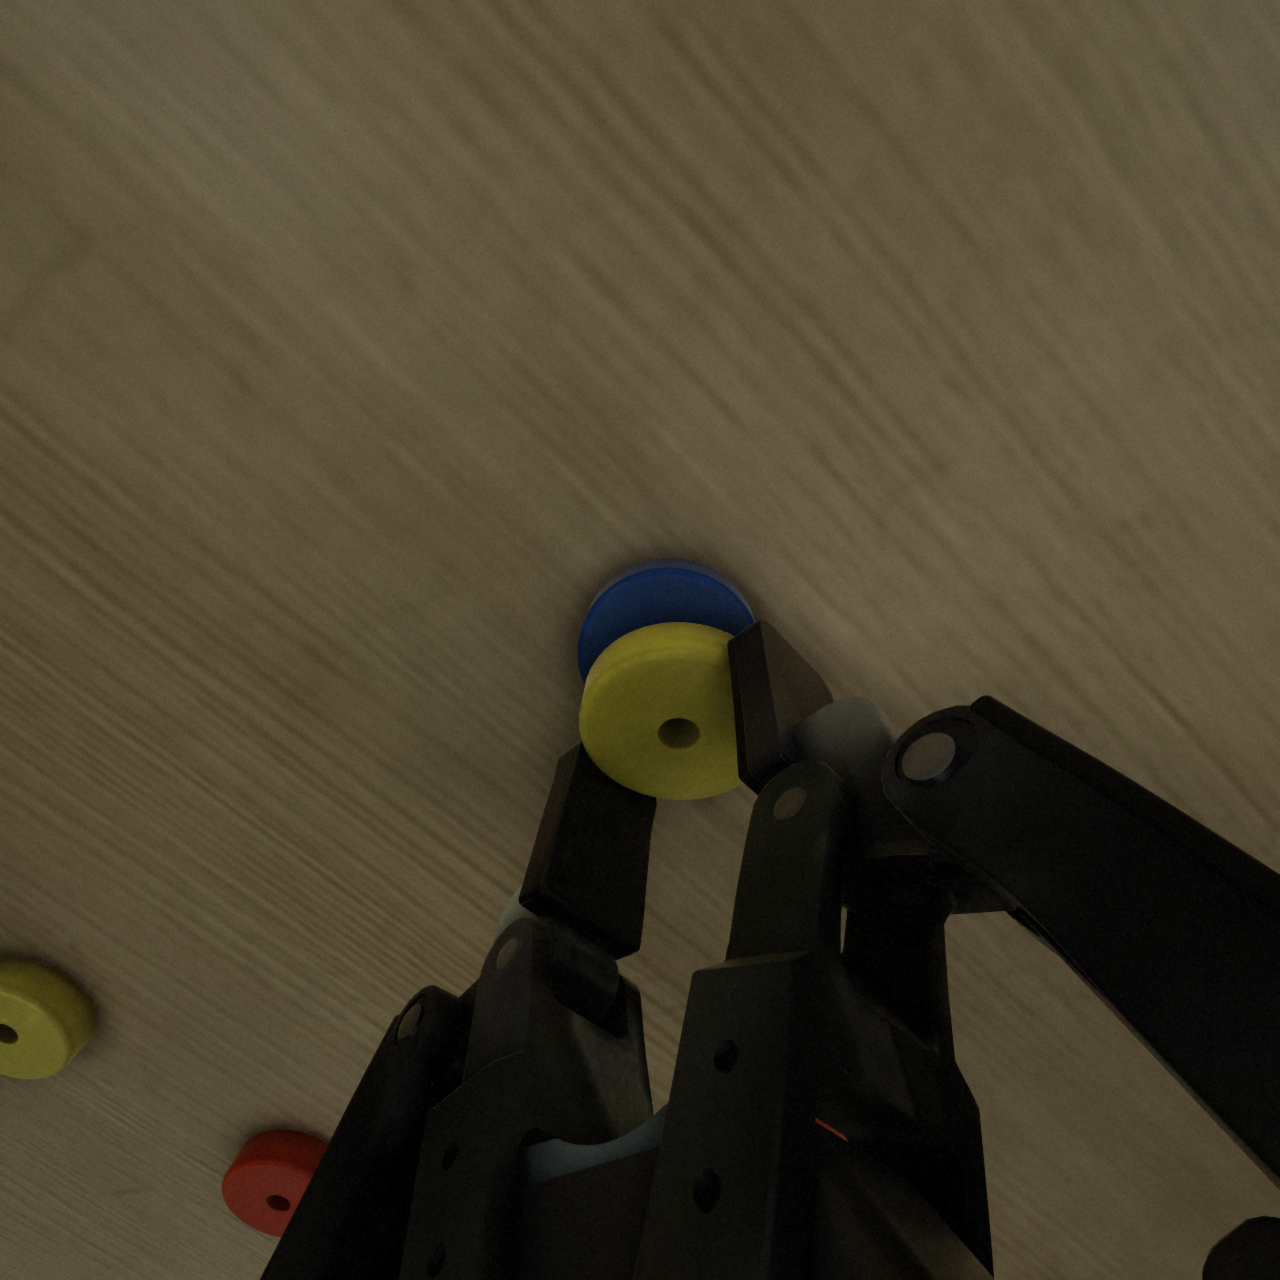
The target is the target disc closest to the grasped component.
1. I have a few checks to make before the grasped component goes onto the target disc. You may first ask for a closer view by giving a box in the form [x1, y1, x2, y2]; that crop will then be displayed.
[440, 500, 850, 910]
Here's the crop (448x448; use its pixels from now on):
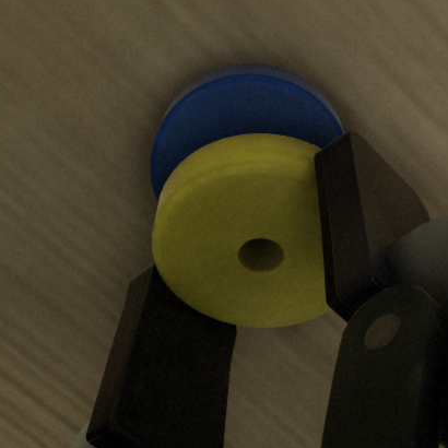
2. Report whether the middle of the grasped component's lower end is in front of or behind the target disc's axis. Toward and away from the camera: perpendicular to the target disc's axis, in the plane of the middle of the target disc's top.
behind
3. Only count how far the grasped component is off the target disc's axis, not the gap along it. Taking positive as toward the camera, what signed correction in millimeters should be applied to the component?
+5.3 mm
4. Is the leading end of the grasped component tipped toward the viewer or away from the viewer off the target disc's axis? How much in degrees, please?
15.1 deg toward
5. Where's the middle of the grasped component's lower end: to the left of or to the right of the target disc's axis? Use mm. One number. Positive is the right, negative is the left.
2.5
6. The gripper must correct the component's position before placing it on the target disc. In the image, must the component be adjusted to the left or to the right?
To the left
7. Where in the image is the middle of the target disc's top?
(249, 173)
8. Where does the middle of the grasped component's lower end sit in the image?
(261, 216)
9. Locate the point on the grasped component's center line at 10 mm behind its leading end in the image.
(260, 254)
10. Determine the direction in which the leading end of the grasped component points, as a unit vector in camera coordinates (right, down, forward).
[0.06, -0.58, 0.82]
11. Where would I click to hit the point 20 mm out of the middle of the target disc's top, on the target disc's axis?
(245, 220)
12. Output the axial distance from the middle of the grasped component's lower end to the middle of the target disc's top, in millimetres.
6.7
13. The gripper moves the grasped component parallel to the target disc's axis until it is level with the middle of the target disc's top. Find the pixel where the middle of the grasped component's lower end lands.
(261, 201)
